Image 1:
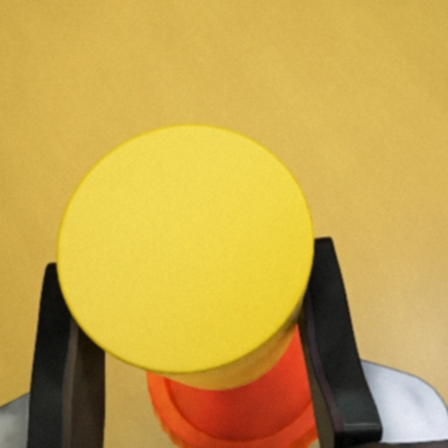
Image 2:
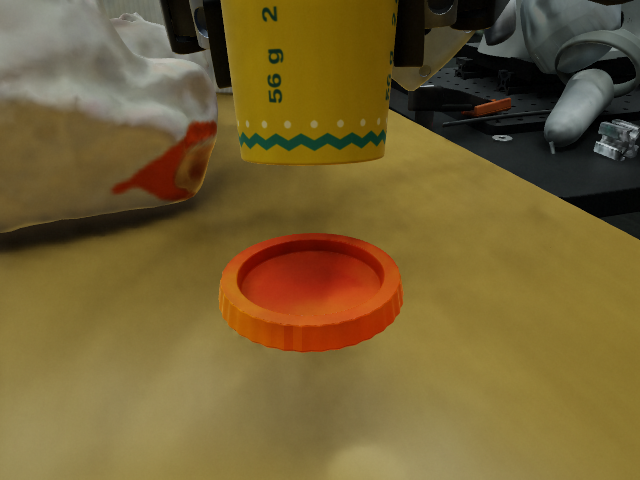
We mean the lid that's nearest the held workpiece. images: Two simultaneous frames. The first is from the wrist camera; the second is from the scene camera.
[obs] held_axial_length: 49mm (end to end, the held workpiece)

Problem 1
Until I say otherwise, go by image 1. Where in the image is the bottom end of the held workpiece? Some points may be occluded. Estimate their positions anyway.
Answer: (217, 308)

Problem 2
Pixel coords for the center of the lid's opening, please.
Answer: (241, 359)

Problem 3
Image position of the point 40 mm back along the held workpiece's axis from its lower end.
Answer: (191, 256)

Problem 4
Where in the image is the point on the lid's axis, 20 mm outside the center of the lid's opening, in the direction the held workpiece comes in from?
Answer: (231, 326)

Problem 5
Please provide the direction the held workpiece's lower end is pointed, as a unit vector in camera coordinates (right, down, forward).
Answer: [0.09, 0.39, 0.92]

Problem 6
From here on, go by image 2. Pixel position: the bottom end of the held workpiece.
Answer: (313, 157)

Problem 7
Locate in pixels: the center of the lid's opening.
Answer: (310, 272)

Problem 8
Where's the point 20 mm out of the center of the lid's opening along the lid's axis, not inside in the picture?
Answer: (308, 203)

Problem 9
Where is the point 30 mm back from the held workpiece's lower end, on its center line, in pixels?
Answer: (310, 25)

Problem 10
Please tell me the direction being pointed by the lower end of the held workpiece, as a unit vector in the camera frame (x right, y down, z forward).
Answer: [0.02, 0.97, 0.26]

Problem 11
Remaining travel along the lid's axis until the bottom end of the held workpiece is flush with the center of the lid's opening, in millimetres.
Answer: 32.0 mm

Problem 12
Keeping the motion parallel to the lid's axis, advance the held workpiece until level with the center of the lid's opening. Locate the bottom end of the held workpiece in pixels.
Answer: (316, 270)

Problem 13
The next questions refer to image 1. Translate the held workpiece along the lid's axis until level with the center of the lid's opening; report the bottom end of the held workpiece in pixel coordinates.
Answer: (236, 363)

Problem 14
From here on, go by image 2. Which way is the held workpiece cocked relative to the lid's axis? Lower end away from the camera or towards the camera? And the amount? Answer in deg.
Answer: towards, 12.4°

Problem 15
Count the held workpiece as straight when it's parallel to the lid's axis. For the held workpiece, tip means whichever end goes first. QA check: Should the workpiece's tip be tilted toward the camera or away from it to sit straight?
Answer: The tip should be tilted 12.4° away from the camera.

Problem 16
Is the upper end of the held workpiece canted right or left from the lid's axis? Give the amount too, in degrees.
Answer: right, 0.4°

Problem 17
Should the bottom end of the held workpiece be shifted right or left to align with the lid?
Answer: left

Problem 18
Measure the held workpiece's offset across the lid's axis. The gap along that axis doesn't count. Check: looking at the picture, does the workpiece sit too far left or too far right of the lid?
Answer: Too far right

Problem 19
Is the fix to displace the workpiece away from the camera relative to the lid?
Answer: No
